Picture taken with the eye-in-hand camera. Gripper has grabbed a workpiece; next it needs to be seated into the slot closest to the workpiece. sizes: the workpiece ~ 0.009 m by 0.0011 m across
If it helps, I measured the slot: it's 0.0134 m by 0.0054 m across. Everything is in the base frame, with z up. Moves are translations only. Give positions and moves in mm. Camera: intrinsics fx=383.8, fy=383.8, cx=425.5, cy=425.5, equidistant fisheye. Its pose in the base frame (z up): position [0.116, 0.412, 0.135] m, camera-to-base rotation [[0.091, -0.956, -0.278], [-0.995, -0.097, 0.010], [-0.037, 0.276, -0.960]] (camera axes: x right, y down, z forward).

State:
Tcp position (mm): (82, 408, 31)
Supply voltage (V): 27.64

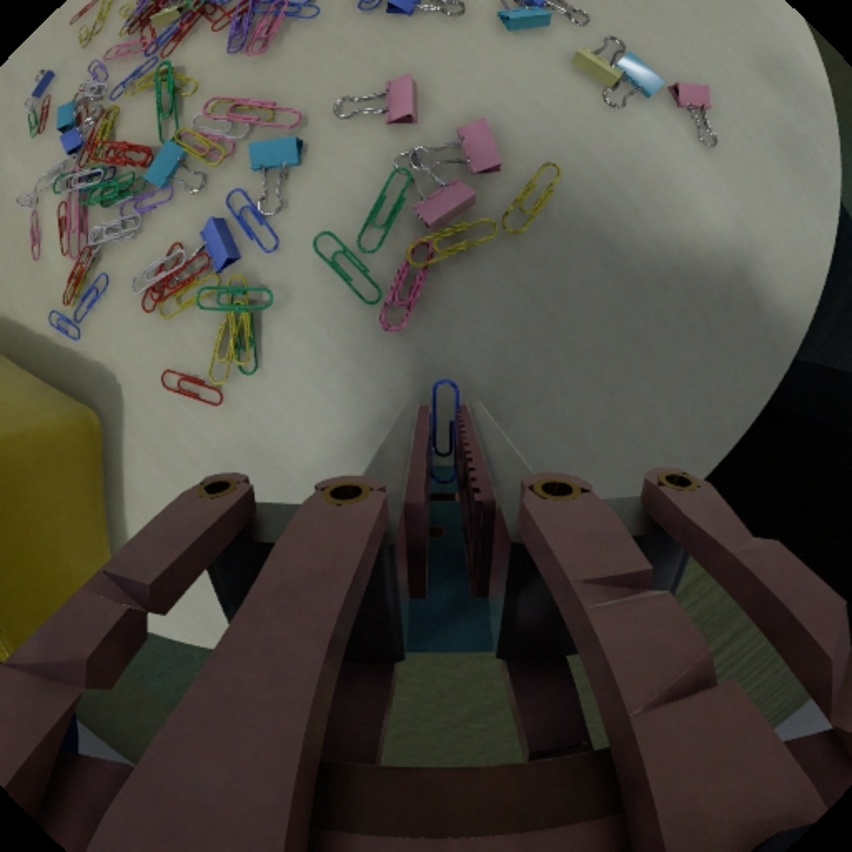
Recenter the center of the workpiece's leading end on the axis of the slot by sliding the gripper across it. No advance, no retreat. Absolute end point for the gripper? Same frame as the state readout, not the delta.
(82, 410, 31)
